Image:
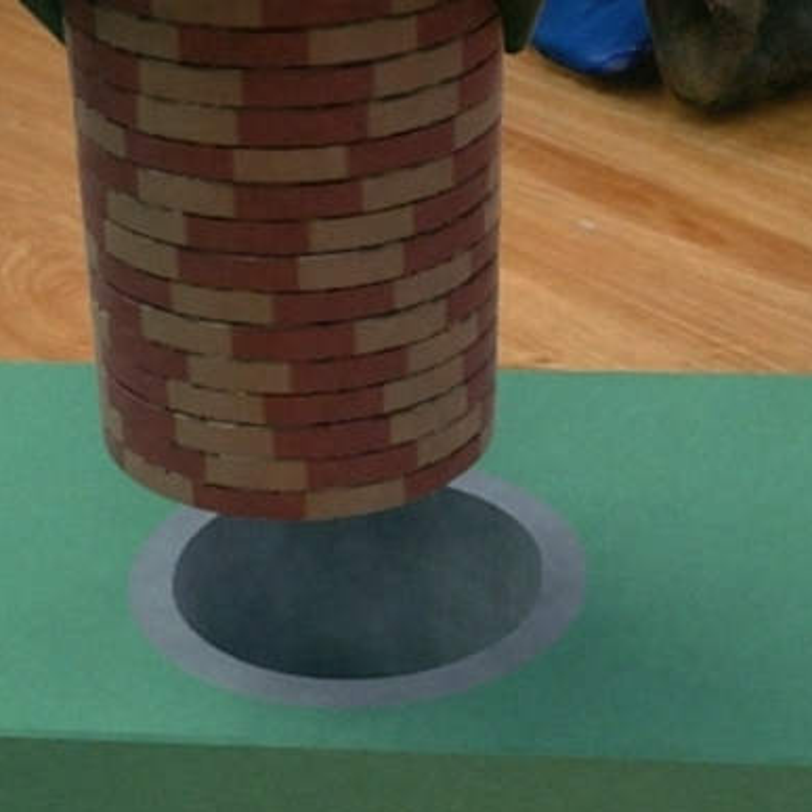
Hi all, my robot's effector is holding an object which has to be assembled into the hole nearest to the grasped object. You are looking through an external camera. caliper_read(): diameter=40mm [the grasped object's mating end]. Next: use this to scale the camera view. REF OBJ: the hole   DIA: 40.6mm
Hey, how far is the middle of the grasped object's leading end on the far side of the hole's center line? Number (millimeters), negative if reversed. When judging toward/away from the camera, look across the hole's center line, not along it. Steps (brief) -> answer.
Bottom at (300, 420), hole at (357, 571)
Gap along the axis ≈ 22.2 mm
Pushed straight in, it lands at (310, 605)
Its miss has a component of 32.2 px closer to the camera
Scale that way ≈ 5.11 px/mm
Offset = 32.2 / 5.11 = 6.3 mm
Answer: -6.3

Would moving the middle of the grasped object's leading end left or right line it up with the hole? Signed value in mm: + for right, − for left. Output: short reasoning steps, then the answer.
Bottom at (300, 420), hole at (357, 571)
Gap along the axis ≈ 22.2 mm
Pushed straight in, it lands at (310, 605)
Its miss has a component of 48.6 px left
Scale that way ≈ 9.37 px/mm
Offset = 48.6 / 9.37 = 5.2 mm
Answer: 5.2

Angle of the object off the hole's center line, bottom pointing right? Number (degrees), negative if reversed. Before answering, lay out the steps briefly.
Bottom at (300, 420)
30 mm back along its center line: (289, 132)
If it were straight, that would be at (283, 132)
The difference has a component of 5.7 px right
At about 10.86 px/mm, that's 5.7 / 10.86 = 0.5 mm
Its tail end leans asin(0.5 / 30) = 1° that way, so its bottom points left
Answer: -1
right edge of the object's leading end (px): (497, 413)
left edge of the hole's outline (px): (169, 580)
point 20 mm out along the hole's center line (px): (350, 407)
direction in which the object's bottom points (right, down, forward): [0.02, 0.82, 0.57]
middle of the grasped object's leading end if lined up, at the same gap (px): (349, 387)
